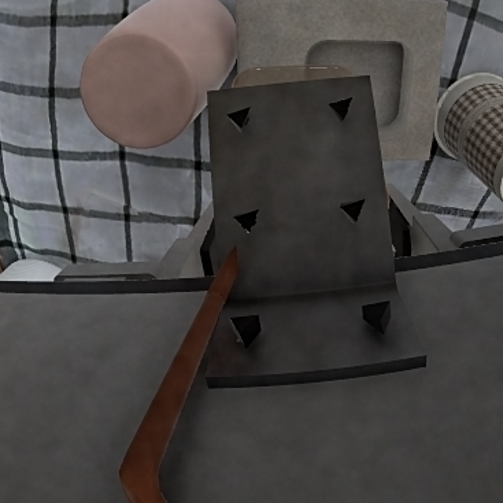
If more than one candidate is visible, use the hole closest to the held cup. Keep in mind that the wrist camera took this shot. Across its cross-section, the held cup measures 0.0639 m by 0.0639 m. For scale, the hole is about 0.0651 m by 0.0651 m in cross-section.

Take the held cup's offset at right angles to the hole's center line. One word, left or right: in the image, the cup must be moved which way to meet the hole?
right
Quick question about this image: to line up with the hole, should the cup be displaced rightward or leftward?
It should be displaced rightward.
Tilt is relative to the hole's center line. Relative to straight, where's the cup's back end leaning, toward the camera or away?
It's leaning away from the camera.
